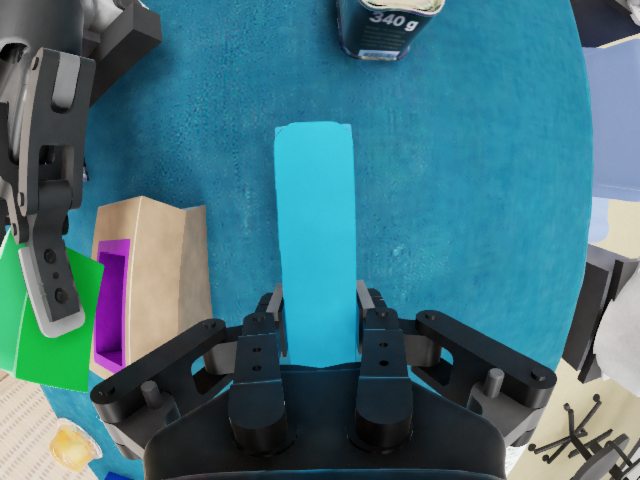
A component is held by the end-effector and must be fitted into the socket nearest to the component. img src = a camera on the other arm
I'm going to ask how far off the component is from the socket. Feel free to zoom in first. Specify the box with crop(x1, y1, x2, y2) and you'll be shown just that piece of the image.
crop(0, 190, 270, 460)
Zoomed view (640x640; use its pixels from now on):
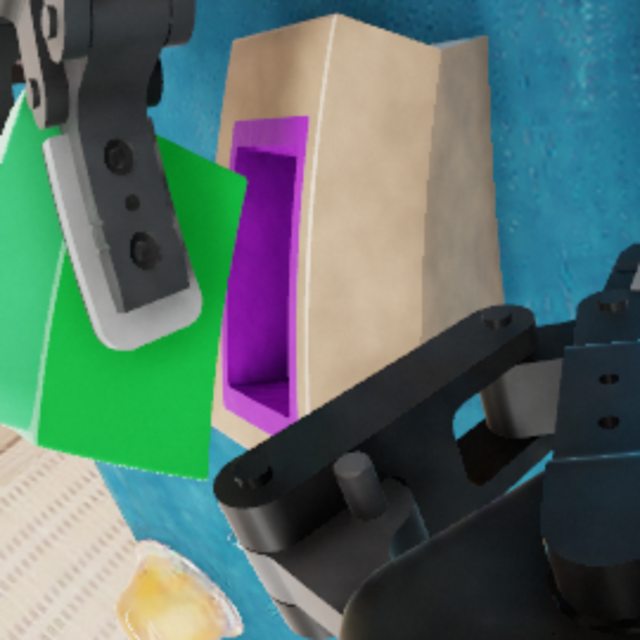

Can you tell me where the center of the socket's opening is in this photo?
(256,275)

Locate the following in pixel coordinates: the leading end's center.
(194,326)

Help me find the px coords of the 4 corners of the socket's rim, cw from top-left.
(236,146), (298,145), (290,419), (228,386)

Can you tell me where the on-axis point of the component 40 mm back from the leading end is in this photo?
(24,265)

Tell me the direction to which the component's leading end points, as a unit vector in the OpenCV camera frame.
[0.40, 0.41, 0.82]

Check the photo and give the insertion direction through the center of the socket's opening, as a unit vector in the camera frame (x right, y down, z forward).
[0.37, 0.17, 0.91]

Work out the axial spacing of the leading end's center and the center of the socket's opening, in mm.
29.0 mm

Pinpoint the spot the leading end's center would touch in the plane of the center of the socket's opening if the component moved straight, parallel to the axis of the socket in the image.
(302,325)

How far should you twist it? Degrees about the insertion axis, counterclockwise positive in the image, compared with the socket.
-11.8

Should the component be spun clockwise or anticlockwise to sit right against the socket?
clockwise

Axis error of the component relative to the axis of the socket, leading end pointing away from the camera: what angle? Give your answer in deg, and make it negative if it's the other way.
-1.2

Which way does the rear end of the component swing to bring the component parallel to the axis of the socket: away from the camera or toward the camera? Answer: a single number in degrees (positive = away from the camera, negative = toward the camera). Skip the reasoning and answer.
-1.2

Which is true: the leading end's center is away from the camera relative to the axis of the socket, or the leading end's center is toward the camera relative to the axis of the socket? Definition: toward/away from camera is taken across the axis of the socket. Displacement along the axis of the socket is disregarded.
toward

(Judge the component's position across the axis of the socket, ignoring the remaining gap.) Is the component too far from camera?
No

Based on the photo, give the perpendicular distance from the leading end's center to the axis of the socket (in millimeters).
26.0 mm
